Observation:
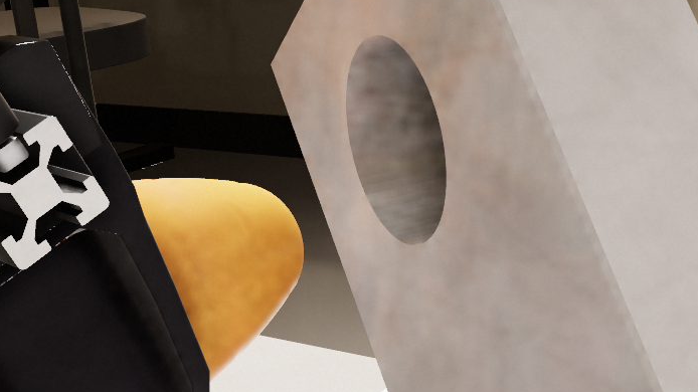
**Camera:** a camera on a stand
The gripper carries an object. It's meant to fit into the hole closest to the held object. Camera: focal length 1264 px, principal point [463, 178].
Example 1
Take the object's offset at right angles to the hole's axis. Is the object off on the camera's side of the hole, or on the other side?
the other side

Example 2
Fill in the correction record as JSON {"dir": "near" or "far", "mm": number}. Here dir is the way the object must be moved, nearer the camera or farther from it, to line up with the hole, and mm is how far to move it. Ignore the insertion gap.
{"dir": "near", "mm": 9.6}

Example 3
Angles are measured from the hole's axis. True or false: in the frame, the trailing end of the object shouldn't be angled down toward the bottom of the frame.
True

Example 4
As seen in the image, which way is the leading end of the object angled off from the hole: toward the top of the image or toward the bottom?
top

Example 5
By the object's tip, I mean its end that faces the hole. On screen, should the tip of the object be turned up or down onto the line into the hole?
down

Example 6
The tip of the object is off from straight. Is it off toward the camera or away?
away

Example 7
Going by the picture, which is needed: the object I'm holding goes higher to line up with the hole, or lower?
higher

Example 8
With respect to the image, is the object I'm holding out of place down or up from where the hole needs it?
down
